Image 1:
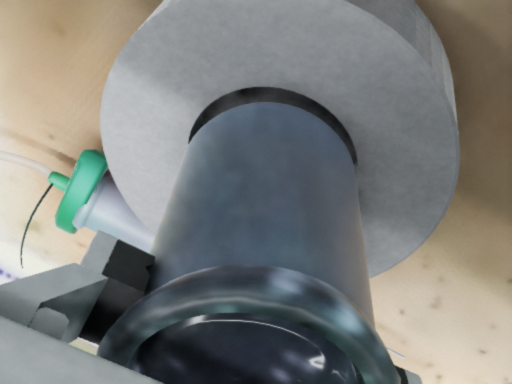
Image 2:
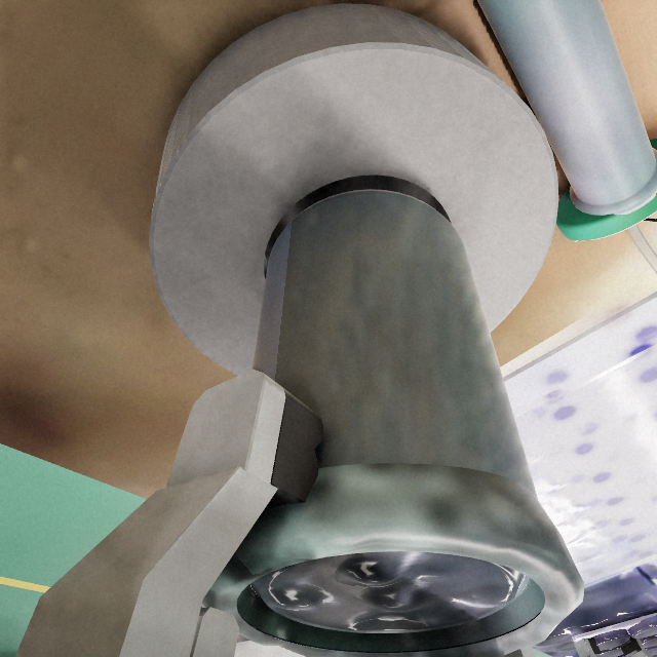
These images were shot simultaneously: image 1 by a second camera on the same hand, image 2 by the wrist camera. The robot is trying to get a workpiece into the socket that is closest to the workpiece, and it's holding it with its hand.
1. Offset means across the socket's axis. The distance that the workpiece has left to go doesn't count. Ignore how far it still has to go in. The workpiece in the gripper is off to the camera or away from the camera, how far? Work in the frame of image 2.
To the camera, 1.3 mm.

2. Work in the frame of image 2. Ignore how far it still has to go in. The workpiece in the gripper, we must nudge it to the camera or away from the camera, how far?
Away from the camera, 1.3 mm.

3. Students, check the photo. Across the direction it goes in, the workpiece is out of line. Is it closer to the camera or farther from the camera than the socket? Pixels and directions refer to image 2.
Closer

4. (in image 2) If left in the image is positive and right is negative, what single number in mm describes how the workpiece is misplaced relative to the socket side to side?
-1.0 mm

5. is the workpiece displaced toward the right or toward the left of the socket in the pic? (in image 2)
toward the right

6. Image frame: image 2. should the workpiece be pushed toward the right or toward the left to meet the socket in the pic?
toward the left

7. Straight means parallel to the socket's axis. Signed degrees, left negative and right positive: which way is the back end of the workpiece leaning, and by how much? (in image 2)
-9.1°
